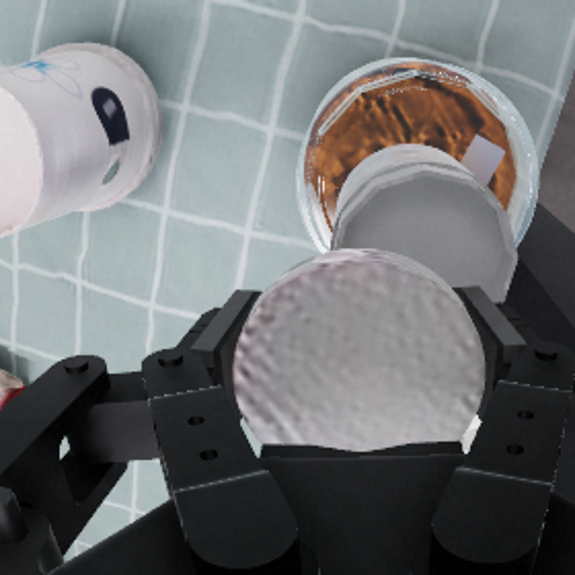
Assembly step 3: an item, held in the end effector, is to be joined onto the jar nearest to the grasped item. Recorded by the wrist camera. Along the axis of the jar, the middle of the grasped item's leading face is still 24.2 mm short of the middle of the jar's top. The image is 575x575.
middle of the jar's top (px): (426, 263)
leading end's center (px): (358, 363)
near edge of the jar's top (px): (411, 171)
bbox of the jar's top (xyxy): [333, 171, 516, 345]
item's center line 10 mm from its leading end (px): (359, 383)
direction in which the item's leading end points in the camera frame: [-0.01, -0.22, 0.97]
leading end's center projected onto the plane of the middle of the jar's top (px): (356, 317)
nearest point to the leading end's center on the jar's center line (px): (440, 302)

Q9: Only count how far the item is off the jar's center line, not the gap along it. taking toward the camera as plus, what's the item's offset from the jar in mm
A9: -11.5 mm

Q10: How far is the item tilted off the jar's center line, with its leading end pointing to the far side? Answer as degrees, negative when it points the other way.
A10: 5
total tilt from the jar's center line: 5°
